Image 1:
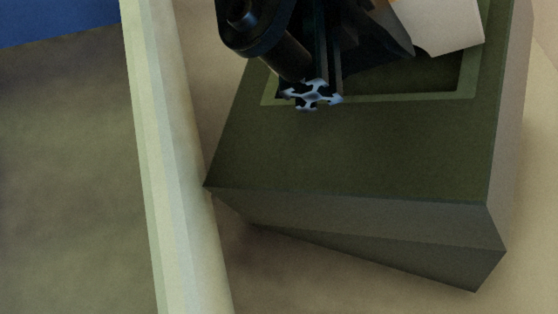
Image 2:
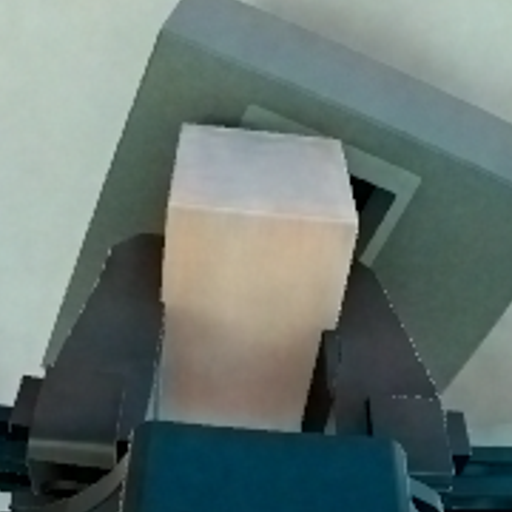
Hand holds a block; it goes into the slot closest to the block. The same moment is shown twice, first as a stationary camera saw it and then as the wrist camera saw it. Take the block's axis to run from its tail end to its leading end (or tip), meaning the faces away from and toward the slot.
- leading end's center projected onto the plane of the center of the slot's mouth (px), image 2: [245, 257]
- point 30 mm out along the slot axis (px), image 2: [244, 381]
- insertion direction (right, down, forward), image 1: [0.47, 0.47, 0.75]
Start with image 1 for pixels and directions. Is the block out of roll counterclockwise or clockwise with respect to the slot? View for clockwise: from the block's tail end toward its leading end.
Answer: counterclockwise
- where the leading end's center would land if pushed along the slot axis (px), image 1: [382, 40]
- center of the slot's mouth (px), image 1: [366, 56]
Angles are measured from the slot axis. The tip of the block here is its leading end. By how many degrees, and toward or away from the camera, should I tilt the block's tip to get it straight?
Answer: 6.6 degrees, toward the camera.
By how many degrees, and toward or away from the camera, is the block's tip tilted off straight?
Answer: 6.6 degrees, away from the camera.
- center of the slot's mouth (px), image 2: [263, 283]
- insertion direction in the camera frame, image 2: [0.16, -0.49, 0.86]
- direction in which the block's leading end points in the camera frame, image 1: [0.46, 0.37, 0.81]
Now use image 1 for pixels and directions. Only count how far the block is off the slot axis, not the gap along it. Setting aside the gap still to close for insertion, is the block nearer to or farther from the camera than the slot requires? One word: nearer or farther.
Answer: farther
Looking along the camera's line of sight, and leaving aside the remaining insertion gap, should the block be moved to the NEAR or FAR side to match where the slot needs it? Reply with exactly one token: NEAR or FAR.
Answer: NEAR
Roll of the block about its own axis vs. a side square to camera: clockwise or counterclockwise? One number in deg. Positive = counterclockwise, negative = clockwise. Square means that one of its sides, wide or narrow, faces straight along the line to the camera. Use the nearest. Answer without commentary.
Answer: -17.5
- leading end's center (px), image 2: [243, 266]
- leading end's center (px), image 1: [379, 34]
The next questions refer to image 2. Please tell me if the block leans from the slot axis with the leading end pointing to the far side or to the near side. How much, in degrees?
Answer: far side, 0.9°
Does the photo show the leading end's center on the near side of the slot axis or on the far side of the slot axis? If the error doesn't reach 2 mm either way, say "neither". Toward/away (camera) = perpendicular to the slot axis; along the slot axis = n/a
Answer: near side
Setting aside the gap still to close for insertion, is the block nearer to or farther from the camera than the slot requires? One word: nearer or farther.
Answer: nearer
